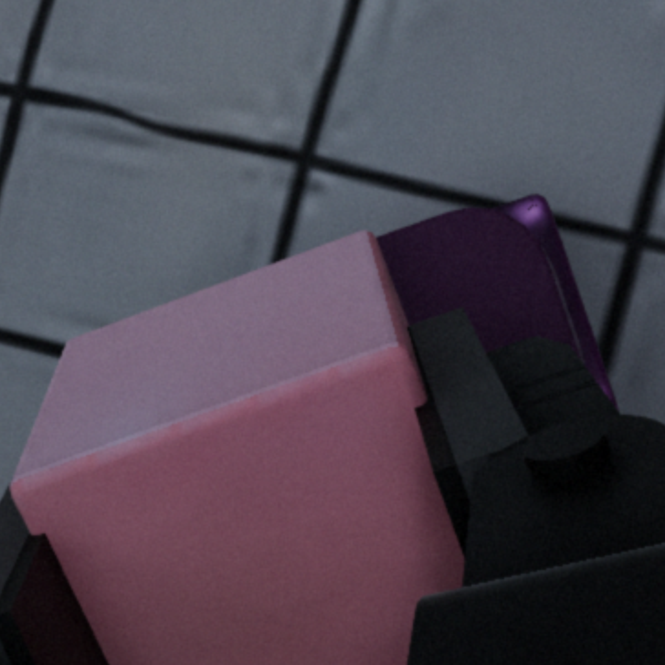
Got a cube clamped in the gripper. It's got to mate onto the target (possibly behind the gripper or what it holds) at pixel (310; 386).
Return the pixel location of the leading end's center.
(271, 420)

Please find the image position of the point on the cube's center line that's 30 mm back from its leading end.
(274, 571)

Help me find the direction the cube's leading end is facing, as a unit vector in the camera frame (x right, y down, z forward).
[0.03, -0.35, 0.94]

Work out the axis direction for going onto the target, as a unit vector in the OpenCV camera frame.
[0.29, 0.01, 0.96]

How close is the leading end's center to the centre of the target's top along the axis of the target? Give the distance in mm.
Can't tell exactly from nearly end-on: about 10 to 26 mm. A look from the side would settle it.

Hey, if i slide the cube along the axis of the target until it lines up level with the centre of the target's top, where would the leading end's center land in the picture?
(311, 413)

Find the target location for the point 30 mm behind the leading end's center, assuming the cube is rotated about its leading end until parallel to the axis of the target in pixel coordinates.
(178, 438)

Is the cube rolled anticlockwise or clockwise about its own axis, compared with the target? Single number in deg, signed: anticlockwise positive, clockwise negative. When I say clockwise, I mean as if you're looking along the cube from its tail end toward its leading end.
1

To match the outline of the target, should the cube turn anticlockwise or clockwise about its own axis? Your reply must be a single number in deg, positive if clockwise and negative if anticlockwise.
1

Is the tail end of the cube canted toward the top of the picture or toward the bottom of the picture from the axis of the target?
down

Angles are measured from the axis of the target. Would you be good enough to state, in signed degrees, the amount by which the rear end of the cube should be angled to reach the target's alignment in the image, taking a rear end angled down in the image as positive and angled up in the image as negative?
-21°

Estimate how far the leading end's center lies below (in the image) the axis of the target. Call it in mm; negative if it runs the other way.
3

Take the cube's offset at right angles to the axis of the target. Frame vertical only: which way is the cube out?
Toward the bottom

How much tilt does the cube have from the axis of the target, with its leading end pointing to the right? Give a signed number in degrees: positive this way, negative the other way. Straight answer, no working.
-14

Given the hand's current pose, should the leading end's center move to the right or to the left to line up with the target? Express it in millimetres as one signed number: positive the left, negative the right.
0
